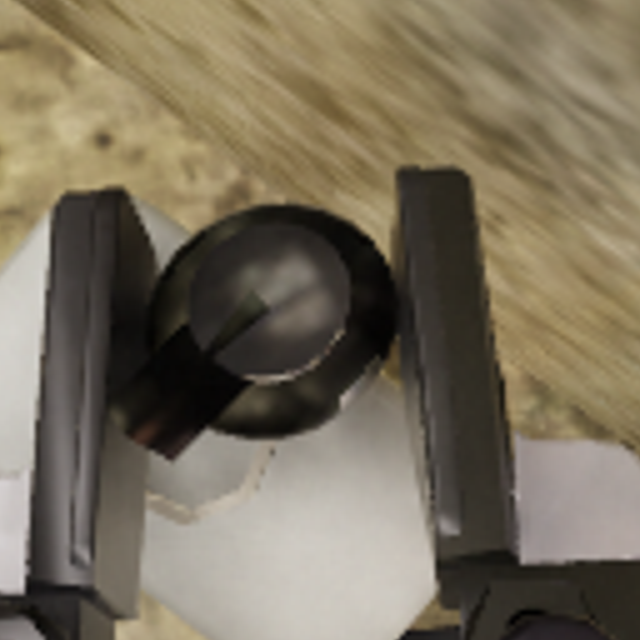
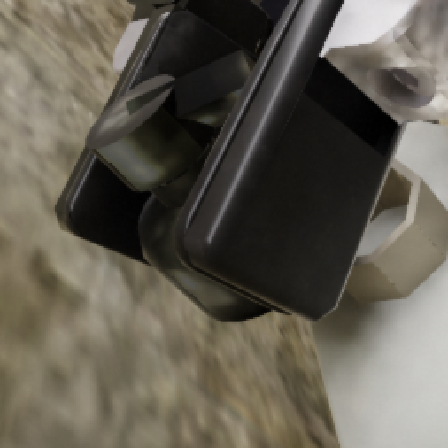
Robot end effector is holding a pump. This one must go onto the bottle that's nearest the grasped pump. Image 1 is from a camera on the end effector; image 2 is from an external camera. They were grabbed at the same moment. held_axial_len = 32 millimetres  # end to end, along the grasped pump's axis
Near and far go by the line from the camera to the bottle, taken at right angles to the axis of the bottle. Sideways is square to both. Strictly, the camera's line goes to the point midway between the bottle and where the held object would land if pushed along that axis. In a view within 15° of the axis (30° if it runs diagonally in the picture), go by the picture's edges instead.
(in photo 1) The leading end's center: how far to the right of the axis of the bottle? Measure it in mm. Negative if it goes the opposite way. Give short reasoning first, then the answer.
Leading end at x=274, y=331, bottle at x=186, y=434
Gap along the axis ≈ 3.0 mm
Pushed straight on, it lands at x=274, y=334
Its miss has a component of 88.0 px to the right
Scale that way ≈ 9.05 px/mm
Offset = 88.0 / 9.05 = 9.7 mm
Answer: +9.7
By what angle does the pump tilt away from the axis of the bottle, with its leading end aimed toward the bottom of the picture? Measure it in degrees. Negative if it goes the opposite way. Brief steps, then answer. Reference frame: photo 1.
Leading end at x=274, y=331
30 mm back along its center line: x=267, y=298
If it were straight, that would be at x=268, y=290
The difference has a component of 7.8 px toward the bottom of the picture
At about 11.59 px/mm, that's 7.8 / 11.59 = 0.7 mm
Its back end leans asin(0.7 / 30) = 1° that way, so its leading end points toward the top of the picture
Answer: -1
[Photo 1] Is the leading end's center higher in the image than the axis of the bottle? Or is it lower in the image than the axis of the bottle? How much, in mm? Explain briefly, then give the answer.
Leading end at x=274, y=331, bottle at x=186, y=434
Gap along the axis ≈ 3.0 mm
Pushed straight on, it lands at x=274, y=334
Its miss has a component of 99.5 px toward the top of the picture
Scale that way ≈ 9.04 px/mm
Offset = 99.5 / 9.04 = 11.0 mm
Answer: Higher, 11.0 mm
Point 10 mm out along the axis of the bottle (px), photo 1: x=178, y=430
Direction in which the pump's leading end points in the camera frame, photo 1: [0.02, 0.09, 1.00]
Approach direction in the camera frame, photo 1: [0.02, 0.11, 0.99]
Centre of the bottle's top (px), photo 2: x=362, y=212
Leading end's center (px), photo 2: x=269, y=253
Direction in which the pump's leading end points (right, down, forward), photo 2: [0.56, 0.71, 0.43]
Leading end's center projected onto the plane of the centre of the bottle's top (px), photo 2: x=281, y=265
